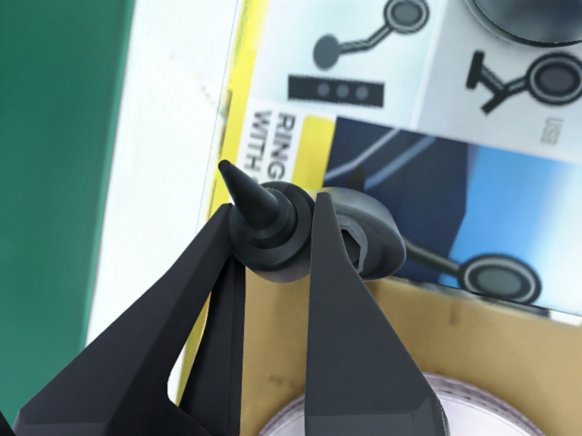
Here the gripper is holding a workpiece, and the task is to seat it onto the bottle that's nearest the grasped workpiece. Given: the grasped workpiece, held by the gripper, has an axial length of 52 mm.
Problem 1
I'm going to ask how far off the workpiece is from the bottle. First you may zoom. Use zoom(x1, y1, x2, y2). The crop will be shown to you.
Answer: zoom(110, 120, 420, 430)
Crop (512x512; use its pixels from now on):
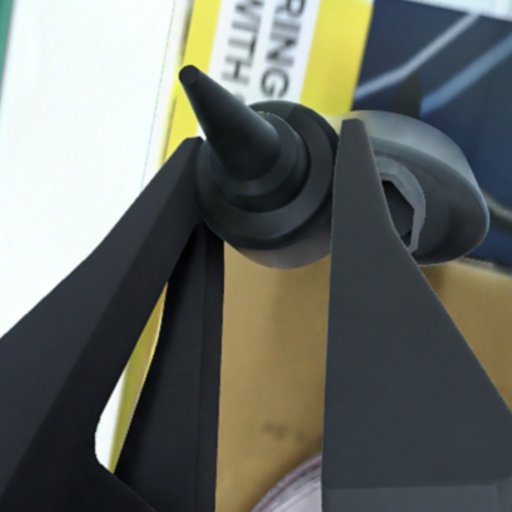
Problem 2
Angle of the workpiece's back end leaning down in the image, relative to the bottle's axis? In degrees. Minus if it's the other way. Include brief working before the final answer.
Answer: Leading end at (288, 198)
50 mm back along its center line: (194, 81)
If it were straight, that would be at (219, 271)
The difference has a component of 182.2 px up in the image
At about 8.15 px/mm, that's 182.2 / 8.15 = 22.4 mm
Its back end leans asin(22.4 / 50) = 27° that way, so its leading end points down in the image
Answer: -27
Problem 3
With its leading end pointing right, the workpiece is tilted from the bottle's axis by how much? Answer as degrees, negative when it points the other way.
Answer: +5
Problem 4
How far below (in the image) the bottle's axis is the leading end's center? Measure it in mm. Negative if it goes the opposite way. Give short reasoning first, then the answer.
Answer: Leading end at (288, 198), bottle at (368, 221)
Gap along the axis ≈ 11.3 mm
Pushed straight on, it lands at (298, 187)
Its miss has a component of 31.9 px up in the image
Scale that way ≈ 5.1 px/mm
Offset = 31.9 / 5.1 = 6.3 mm
Answer: -6.3
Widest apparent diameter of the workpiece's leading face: 145 px
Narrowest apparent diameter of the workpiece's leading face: 134 px
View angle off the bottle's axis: 12°
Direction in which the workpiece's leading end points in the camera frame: [0.22, 0.33, 0.92]
